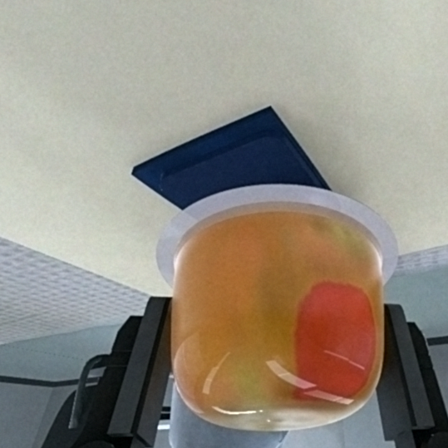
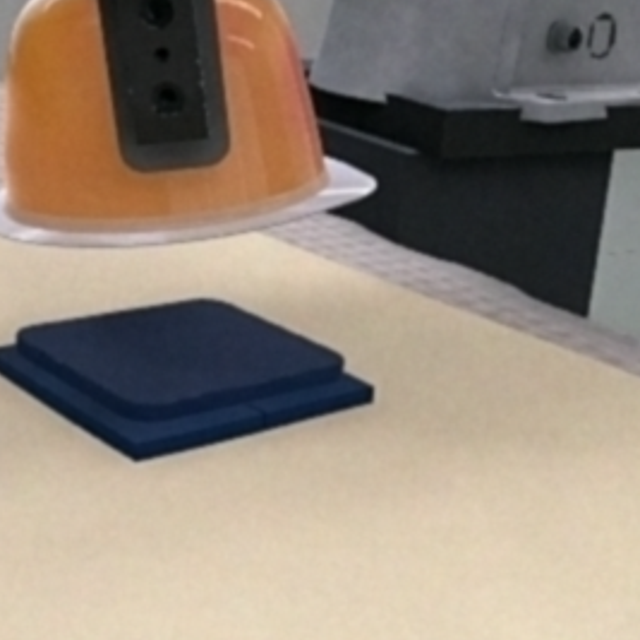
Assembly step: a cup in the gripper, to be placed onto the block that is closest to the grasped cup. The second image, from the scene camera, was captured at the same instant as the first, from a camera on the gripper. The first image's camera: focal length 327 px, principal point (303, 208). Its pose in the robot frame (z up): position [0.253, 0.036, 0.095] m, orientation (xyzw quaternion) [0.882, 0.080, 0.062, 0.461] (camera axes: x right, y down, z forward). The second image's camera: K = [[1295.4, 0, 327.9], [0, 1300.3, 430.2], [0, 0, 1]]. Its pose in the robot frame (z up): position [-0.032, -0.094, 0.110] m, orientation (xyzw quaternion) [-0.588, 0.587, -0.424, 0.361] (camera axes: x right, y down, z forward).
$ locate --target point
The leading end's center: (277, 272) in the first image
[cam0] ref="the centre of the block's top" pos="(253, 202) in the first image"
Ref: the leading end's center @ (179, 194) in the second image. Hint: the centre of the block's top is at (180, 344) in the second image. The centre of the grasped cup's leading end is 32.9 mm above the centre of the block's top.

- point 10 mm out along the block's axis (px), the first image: (252, 221)
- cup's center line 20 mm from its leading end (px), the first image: (277, 323)
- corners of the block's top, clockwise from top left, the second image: (1, 328), (212, 294), (360, 359), (138, 408)
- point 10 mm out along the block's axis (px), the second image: (181, 303)
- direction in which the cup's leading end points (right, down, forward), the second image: [0.07, 0.91, 0.41]
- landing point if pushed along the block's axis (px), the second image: (175, 329)
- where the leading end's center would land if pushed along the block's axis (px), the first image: (278, 202)
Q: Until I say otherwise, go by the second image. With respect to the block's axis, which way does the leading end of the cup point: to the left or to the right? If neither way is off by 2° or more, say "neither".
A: right
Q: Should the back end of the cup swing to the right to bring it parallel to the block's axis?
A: yes
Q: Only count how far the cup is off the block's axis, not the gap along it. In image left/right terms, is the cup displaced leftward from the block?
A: Yes
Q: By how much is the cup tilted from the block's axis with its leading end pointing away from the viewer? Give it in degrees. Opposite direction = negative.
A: 1
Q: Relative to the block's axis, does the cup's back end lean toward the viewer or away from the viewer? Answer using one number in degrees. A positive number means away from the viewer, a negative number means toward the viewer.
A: -1
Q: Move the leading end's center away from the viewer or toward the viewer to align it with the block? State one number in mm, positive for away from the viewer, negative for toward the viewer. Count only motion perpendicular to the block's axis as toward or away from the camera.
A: -10.6
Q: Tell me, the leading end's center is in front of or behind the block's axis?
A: behind
